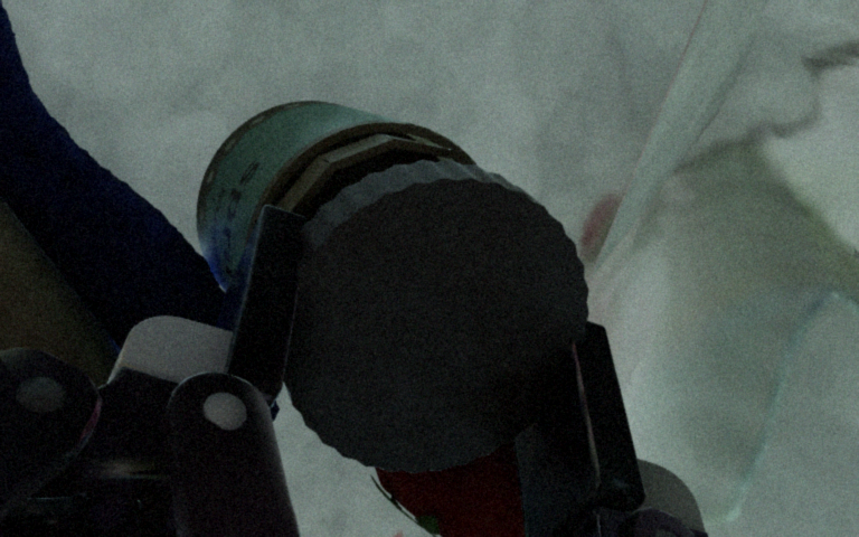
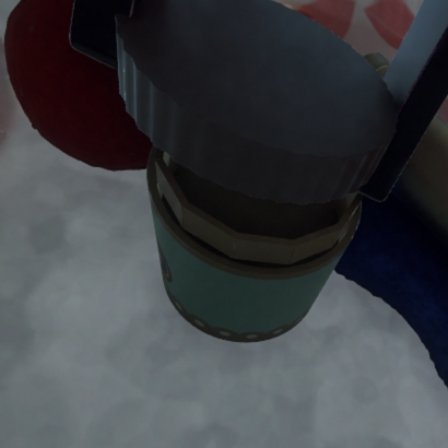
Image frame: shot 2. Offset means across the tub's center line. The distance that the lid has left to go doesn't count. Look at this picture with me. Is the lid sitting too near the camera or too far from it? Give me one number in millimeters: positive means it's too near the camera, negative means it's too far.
-4.2 mm
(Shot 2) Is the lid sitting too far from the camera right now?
Yes
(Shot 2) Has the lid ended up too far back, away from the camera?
Yes
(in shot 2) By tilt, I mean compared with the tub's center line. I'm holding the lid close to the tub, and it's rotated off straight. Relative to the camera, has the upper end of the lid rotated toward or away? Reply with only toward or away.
away
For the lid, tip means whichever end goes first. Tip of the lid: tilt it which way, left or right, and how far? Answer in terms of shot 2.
4° to the right
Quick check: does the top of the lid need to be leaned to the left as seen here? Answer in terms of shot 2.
Yes.
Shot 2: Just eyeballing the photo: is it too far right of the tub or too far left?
It's too far left.
